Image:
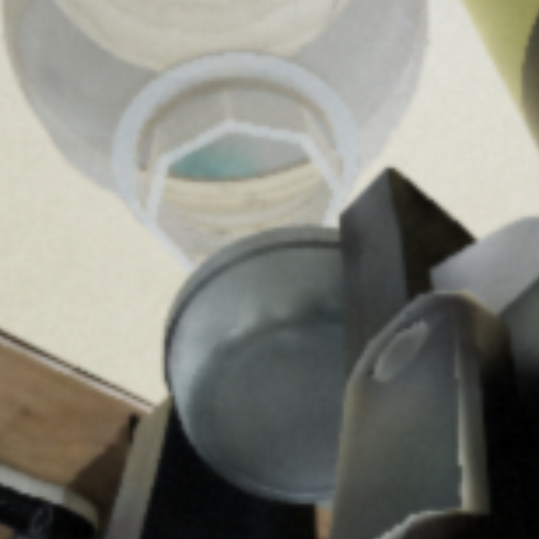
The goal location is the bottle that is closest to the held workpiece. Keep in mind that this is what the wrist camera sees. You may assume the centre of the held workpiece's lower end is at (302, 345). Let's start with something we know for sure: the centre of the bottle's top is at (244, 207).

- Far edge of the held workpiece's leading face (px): (316, 452)
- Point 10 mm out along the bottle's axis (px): (251, 259)
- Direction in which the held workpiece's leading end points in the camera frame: [-0.11, -0.51, 0.85]
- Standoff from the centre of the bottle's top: 21.1 mm
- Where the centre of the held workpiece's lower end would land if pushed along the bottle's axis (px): (282, 226)
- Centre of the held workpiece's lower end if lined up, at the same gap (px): (259, 326)
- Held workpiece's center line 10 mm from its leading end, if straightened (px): (314, 414)
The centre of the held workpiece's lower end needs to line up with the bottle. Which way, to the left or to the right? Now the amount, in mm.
Left, 4.2 mm
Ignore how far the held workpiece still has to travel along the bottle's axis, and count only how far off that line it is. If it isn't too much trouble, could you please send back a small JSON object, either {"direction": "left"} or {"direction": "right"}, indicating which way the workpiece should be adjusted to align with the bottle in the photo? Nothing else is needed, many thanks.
{"direction": "left"}
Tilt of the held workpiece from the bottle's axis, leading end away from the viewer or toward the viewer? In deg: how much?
Away, 10°
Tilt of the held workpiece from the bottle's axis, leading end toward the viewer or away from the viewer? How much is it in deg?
Away, 10°
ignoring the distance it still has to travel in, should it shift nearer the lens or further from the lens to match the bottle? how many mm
nearer the lens, 3.8 mm
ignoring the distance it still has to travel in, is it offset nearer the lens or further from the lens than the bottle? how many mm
further from the lens, 3.8 mm
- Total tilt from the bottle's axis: 10°
